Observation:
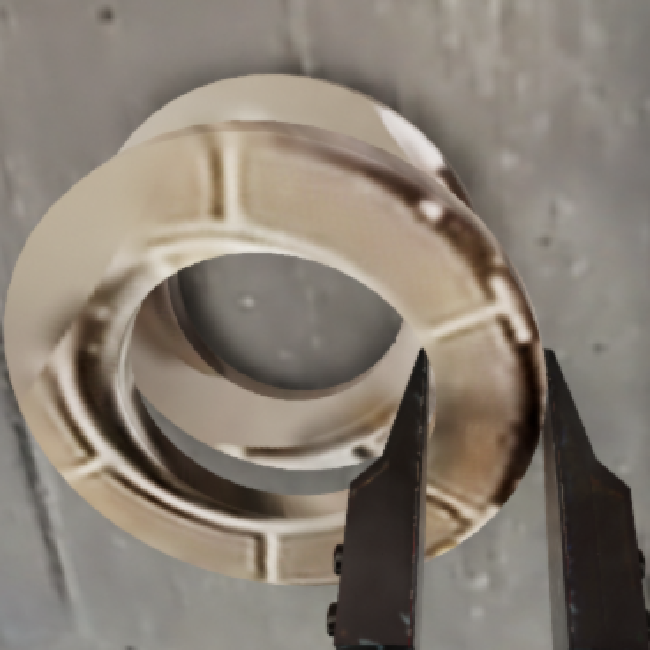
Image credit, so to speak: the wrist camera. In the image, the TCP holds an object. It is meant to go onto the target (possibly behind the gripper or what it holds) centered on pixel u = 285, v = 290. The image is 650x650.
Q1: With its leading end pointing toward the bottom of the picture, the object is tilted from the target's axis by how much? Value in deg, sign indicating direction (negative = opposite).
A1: -10.6
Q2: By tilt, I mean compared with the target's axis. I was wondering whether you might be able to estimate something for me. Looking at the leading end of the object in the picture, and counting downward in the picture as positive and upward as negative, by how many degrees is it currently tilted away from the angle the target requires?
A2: -10.6°
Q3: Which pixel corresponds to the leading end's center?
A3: (285, 379)
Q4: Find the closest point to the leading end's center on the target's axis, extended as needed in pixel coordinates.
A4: (222, 352)
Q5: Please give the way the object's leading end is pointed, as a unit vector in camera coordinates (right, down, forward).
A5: [0.03, -0.51, 0.86]
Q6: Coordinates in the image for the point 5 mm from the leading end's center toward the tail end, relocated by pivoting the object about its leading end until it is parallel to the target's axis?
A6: (277, 389)
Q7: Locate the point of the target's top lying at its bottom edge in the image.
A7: (298, 471)
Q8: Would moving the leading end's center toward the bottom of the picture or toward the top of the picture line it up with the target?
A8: Up
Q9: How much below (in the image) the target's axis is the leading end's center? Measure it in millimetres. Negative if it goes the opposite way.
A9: 5
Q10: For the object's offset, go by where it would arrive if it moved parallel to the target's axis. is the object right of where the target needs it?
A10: yes
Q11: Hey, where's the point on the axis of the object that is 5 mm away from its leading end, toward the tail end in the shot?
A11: (279, 393)
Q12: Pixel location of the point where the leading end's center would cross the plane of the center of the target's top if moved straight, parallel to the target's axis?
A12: (334, 311)
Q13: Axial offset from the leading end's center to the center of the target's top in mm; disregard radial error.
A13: 45 mm
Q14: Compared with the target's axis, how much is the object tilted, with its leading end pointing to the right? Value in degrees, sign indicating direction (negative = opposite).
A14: -3.3
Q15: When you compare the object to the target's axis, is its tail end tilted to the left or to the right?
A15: Right
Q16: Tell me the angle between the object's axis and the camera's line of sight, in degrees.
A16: 35.6
